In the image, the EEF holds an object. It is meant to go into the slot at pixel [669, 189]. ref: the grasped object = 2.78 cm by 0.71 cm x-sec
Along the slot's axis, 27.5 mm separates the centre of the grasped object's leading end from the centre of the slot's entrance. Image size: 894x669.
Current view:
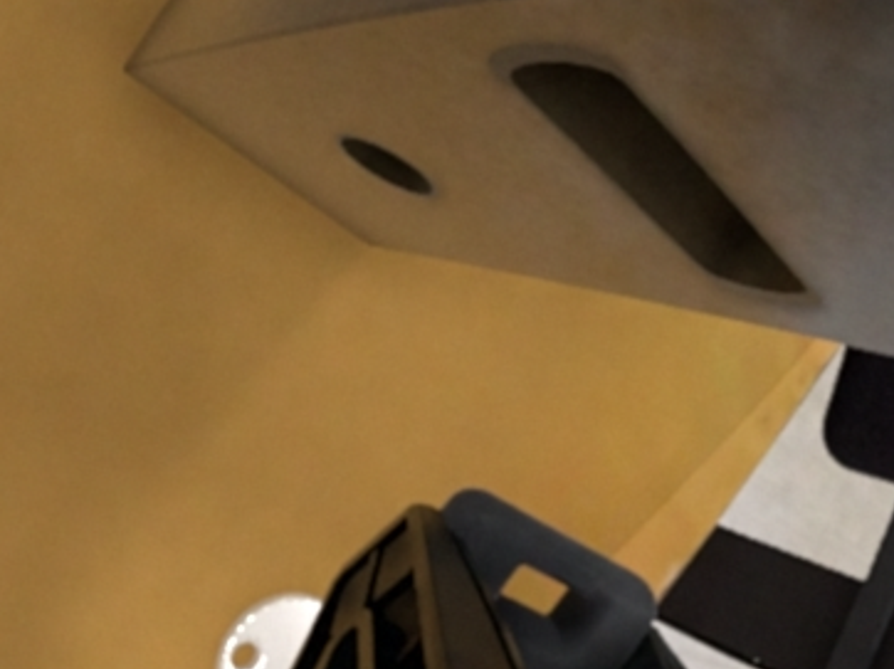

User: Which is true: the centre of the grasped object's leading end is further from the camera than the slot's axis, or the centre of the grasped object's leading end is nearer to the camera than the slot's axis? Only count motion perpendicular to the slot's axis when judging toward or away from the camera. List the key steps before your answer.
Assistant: Leading end at (573, 540), slot at (669, 189)
Gap along the axis ≈ 27.5 mm
Pushed straight in, it lands at (701, 280)
Its miss has a component of 66.4 px further from the camera
Scale that way ≈ 3.83 px/mm
Offset = 66.4 / 3.83 = 17.3 mm
Answer: Further
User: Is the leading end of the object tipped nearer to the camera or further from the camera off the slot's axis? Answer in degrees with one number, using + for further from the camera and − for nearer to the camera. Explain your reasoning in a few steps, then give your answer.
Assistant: If it were straight, the object would be seen about 89° from end-on
It's seen about 102° from end-on
Its back end leans 102 - 89 = 13° further from the camera, so its leading end points nearer to the camera
Answer: -13
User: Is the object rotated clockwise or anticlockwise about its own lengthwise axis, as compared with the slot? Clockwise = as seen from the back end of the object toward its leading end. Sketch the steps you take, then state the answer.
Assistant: Across its leading end, its midline runs from (472, 484) to (660, 587)
Matched to the slot, that would run from (485, 501) to (646, 571)
So it's rolled about 14° anticlockwise
Answer: Anticlockwise
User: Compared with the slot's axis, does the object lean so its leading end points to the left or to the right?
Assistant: Right
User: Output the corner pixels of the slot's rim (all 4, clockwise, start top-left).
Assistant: (491, 64), (603, 58), (818, 301), (714, 281)
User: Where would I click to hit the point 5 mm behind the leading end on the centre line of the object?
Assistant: (541, 582)
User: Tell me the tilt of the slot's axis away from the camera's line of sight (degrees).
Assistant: 68°
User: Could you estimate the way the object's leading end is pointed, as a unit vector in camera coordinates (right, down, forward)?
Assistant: [0.59, -0.80, -0.09]
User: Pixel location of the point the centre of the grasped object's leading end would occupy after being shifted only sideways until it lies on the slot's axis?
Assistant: (510, 503)
